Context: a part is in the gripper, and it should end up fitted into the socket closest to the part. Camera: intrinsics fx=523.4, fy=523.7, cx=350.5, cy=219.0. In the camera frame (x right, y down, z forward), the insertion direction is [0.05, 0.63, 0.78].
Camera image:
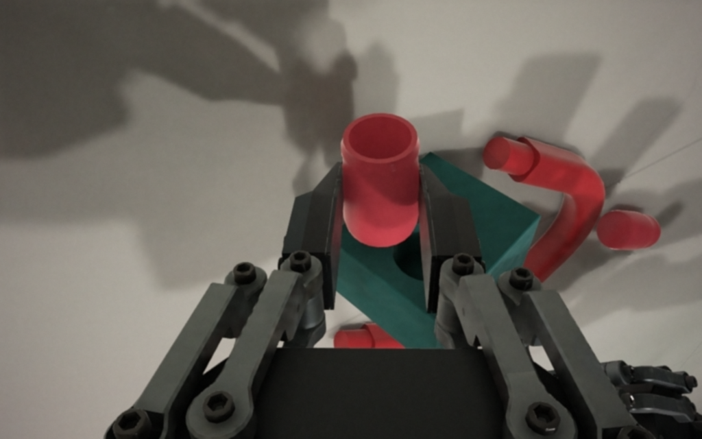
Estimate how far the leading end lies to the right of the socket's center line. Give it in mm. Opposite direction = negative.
-18.7
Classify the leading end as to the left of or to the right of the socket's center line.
left
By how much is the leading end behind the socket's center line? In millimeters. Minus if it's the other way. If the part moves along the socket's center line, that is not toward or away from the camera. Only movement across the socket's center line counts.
0.3
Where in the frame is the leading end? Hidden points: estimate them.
(380, 221)
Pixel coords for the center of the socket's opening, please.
(428, 250)
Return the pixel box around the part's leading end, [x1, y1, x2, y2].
[346, 196, 415, 249]
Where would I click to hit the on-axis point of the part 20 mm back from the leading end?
(380, 185)
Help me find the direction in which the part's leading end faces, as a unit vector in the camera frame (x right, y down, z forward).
[0.05, 0.64, 0.77]
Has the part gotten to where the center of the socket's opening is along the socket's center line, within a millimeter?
no
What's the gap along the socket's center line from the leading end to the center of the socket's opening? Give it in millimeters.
16.7 mm
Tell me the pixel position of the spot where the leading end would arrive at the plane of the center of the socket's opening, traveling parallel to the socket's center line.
(381, 247)
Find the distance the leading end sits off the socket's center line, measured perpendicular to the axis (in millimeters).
18.7 mm
